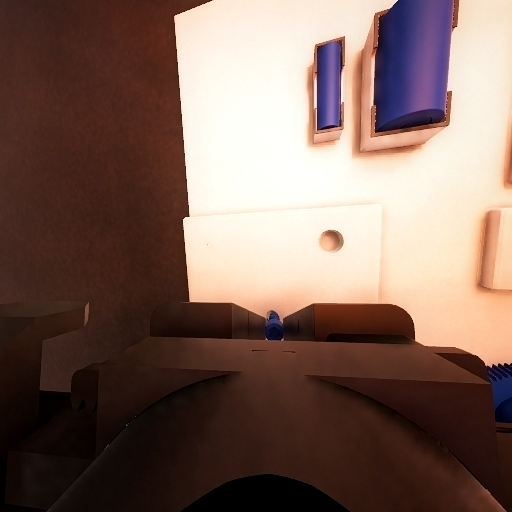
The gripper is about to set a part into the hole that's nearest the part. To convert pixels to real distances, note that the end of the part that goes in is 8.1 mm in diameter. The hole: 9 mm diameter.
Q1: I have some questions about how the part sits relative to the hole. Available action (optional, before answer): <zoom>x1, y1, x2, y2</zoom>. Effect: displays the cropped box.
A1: <zoom>210, 270, 310, 370</zoom>
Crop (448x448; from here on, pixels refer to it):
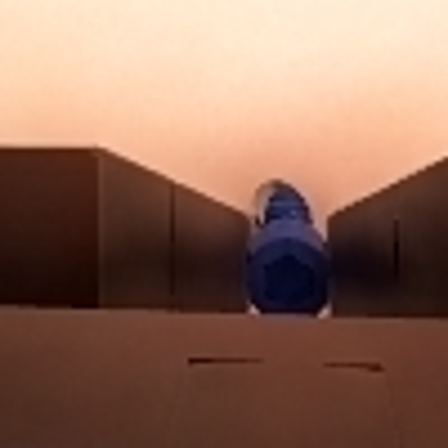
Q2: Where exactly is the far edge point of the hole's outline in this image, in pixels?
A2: (270, 227)
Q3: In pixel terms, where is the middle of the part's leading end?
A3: (287, 212)
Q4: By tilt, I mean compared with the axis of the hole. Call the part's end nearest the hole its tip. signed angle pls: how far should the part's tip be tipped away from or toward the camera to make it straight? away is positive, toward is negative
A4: -9°
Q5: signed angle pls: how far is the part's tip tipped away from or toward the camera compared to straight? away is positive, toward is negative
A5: +9°
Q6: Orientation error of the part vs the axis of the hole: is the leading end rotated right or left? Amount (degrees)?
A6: 6° left
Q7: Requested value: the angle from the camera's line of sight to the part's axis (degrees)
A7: 19
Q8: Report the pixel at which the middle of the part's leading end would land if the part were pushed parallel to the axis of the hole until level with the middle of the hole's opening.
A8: (289, 207)
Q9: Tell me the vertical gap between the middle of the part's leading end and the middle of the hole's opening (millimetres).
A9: 2.1
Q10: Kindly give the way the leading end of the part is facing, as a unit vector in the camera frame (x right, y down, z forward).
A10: [0.10, 0.00, 1.00]
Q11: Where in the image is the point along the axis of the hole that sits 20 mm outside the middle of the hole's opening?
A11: (257, 261)
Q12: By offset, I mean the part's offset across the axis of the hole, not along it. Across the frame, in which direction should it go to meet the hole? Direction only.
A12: left
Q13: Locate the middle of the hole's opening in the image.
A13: (277, 205)
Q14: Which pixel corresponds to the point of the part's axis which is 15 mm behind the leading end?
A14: (288, 244)
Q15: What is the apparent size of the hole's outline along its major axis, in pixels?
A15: 51
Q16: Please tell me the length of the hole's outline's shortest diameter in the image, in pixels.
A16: 46
